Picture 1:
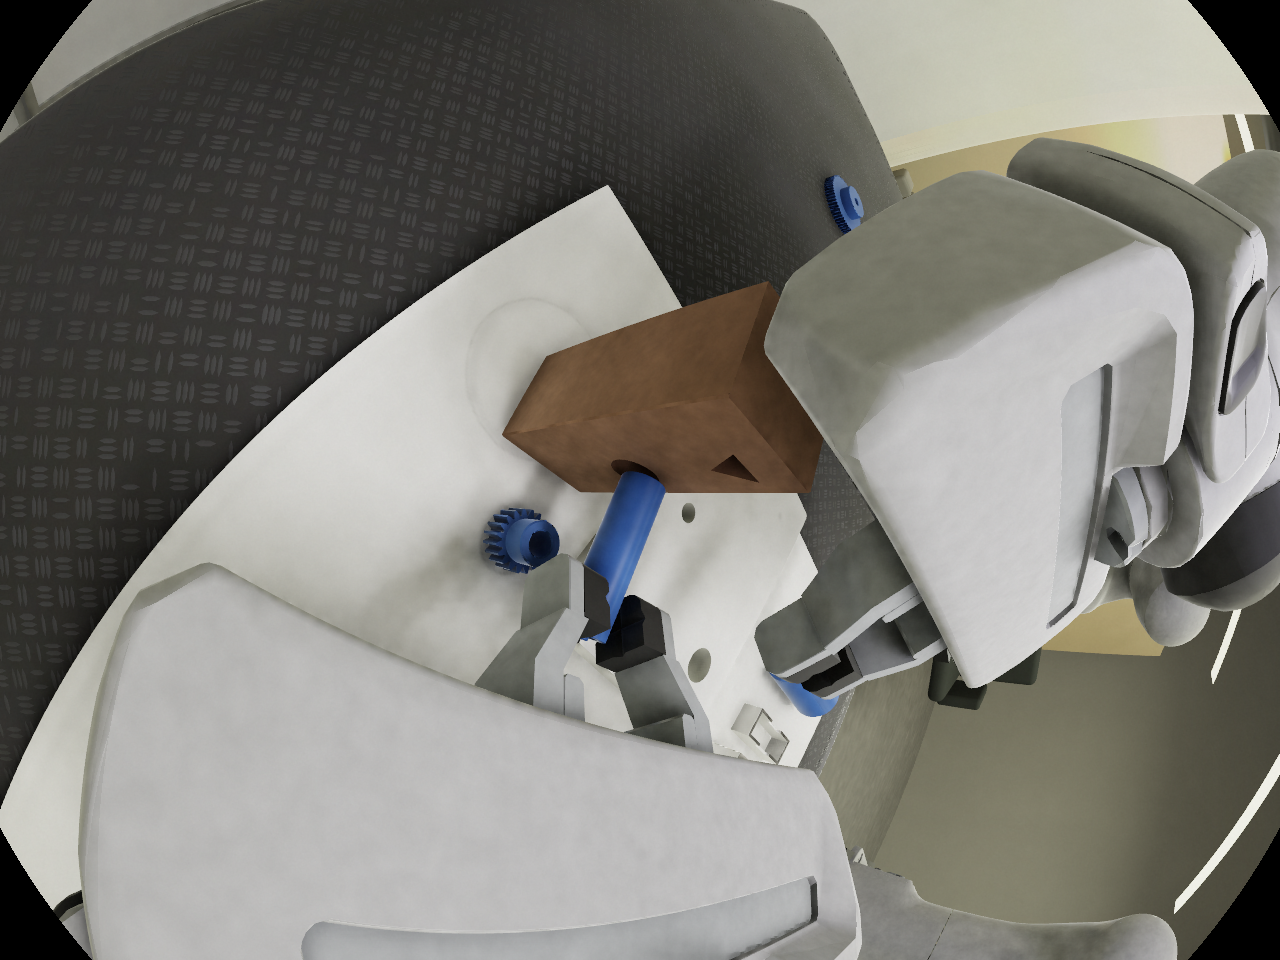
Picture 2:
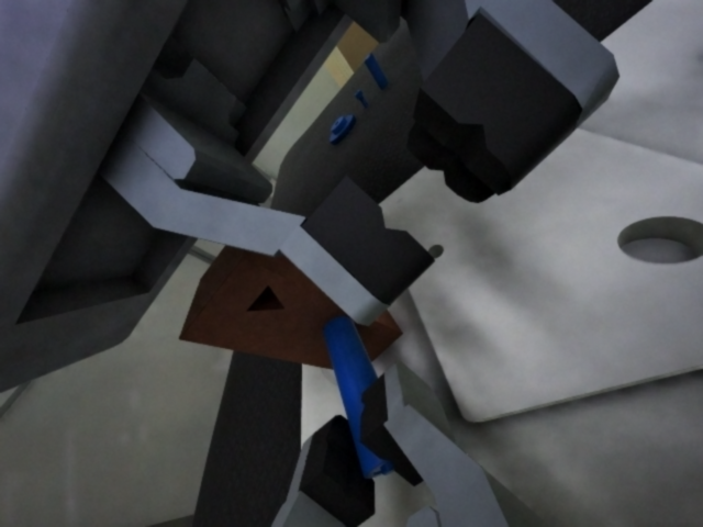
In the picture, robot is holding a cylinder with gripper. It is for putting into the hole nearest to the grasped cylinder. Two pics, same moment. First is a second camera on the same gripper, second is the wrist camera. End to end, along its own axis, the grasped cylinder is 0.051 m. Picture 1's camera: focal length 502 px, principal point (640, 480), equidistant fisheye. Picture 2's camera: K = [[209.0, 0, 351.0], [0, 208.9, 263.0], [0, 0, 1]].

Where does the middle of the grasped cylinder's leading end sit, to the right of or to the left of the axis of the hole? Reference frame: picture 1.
Right

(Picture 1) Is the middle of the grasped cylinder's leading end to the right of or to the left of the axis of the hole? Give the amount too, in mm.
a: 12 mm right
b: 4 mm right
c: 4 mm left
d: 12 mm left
b

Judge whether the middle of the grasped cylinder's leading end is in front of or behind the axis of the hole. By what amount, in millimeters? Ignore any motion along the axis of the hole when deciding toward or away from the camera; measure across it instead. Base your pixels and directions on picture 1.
1 mm in front
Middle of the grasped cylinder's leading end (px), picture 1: (644, 481)
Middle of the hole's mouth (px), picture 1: (634, 473)
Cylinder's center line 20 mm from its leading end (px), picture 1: (620, 540)
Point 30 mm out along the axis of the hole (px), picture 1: (597, 561)
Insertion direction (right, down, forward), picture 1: [0.36, -0.86, 0.36]
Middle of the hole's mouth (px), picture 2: (338, 328)
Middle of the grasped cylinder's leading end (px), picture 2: (338, 326)
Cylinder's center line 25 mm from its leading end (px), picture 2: (357, 378)
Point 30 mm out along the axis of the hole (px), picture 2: (362, 391)
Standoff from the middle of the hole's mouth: 2 mm
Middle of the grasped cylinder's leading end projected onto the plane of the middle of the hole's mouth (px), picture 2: (337, 323)
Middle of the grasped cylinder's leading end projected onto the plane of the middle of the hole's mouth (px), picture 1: (646, 476)

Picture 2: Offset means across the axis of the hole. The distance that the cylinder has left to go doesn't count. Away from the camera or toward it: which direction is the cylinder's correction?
Away from the camera.

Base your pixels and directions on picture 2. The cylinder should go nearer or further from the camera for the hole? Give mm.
Further, 4 mm.

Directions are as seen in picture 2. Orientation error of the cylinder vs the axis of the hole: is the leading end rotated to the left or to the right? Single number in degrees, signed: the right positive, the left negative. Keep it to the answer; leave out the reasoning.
1

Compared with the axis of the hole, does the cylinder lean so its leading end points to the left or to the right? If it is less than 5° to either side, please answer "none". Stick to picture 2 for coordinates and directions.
none
